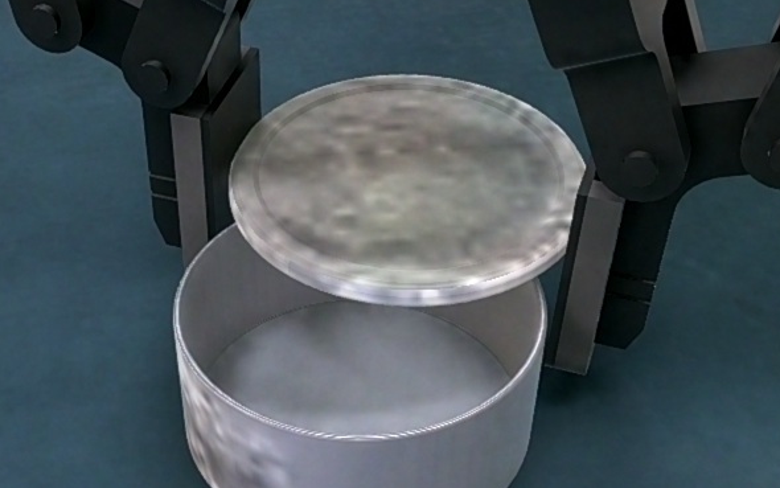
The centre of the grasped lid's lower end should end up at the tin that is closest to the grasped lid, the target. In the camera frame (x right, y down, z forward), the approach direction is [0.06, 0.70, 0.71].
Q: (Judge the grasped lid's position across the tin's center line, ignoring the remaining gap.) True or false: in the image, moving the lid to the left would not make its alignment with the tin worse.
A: True
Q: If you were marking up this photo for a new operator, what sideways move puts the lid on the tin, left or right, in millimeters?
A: Left, 7 mm
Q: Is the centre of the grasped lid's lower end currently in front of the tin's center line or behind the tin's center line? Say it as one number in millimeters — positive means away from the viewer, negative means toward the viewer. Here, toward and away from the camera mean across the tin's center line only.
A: 25
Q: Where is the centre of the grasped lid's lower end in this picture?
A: (406, 187)
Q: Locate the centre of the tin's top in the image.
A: (357, 302)
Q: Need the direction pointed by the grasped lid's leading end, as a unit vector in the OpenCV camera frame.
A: [0.05, 0.69, 0.72]
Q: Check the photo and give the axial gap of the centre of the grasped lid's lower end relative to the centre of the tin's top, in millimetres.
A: 3 mm
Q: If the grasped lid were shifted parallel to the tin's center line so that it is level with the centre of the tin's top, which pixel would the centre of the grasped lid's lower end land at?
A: (405, 202)
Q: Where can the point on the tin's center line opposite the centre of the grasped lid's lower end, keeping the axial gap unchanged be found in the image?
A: (358, 287)
